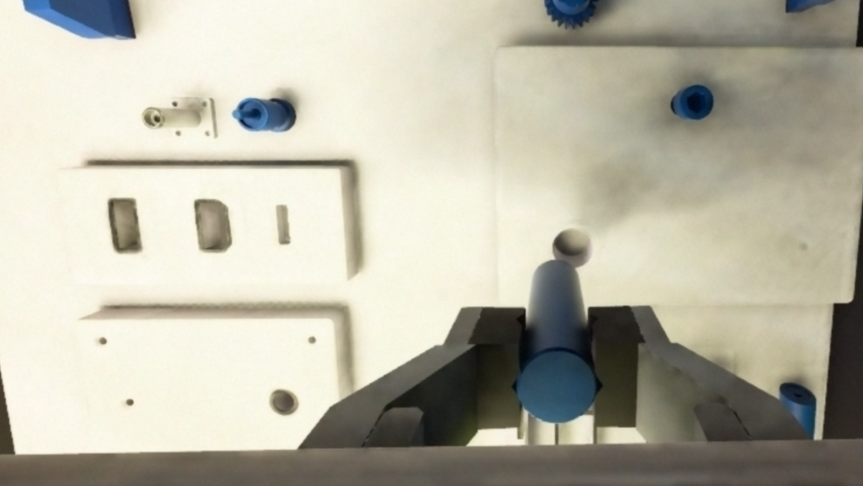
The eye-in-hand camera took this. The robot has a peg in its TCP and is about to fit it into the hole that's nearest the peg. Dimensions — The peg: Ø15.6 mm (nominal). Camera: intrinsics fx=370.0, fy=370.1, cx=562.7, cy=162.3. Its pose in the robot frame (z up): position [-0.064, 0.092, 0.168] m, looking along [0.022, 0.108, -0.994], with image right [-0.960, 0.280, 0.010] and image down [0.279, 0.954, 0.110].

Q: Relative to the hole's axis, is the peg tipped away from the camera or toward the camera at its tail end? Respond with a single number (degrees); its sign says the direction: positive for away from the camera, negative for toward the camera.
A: -1
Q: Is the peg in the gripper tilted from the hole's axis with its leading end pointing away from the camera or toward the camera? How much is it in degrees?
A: away, 1 degree
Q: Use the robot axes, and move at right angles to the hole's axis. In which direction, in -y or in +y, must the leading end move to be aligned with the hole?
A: +y
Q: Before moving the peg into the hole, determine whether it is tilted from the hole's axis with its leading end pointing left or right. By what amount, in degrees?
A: left, 1 degree
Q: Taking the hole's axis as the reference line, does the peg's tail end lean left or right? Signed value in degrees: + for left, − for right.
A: -1
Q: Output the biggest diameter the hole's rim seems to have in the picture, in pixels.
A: 41 px
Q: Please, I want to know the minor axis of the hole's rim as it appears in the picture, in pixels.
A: 39 px
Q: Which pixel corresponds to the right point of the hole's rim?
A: (593, 247)
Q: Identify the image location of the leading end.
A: (555, 282)
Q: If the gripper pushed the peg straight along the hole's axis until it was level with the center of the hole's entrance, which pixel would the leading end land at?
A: (556, 248)
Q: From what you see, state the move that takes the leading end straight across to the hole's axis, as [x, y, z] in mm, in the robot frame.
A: [-6.5, 2.0, 0.0]
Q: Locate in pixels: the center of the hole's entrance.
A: (572, 248)
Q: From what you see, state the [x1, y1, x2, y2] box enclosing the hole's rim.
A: [552, 228, 593, 267]
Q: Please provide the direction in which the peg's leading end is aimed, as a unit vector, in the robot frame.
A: [0.02, 0.02, -1.00]
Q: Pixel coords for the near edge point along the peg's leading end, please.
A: (554, 258)
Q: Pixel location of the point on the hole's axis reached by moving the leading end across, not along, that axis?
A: (576, 282)
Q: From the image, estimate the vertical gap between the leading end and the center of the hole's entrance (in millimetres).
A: 33 mm
